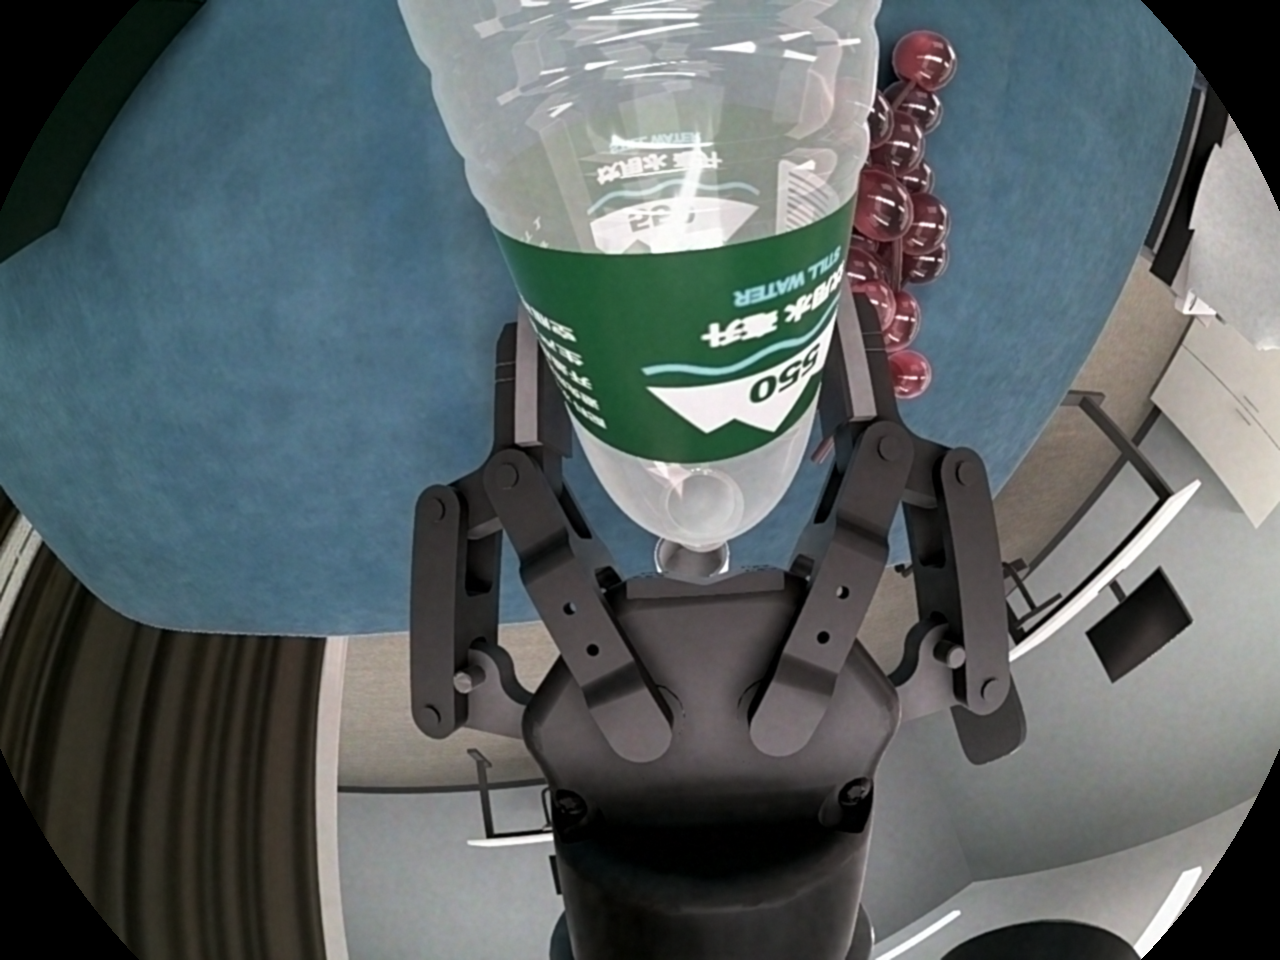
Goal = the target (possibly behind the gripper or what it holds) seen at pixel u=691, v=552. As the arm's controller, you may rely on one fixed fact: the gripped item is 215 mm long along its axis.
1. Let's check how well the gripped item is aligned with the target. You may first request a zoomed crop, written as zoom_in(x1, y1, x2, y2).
zoom_in(530, 380, 830, 680)
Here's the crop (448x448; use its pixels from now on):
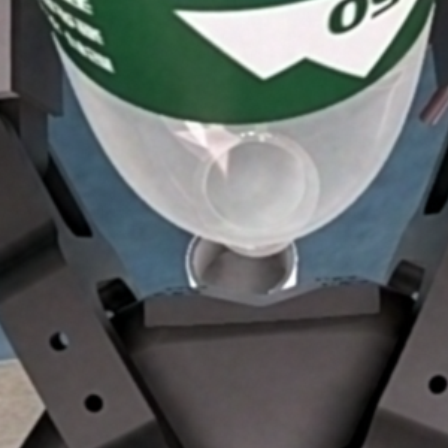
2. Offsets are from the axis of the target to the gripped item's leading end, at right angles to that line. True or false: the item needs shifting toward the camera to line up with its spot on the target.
True
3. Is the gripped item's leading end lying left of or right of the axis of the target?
right
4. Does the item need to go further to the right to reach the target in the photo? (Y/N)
N
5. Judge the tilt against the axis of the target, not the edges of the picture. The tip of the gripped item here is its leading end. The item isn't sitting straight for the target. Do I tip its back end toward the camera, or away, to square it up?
Away
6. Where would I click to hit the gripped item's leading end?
(257, 213)
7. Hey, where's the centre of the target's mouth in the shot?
(241, 258)
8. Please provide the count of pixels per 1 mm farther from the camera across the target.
2.9
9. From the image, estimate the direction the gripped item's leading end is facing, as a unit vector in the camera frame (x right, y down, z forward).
[0.14, 0.48, 0.87]
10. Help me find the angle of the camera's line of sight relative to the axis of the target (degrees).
32.3
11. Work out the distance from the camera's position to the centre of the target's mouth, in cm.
20.6 cm
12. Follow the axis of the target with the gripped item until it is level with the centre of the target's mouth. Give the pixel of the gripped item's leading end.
(258, 234)
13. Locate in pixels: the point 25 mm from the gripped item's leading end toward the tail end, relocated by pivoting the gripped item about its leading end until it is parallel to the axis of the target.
(253, 155)
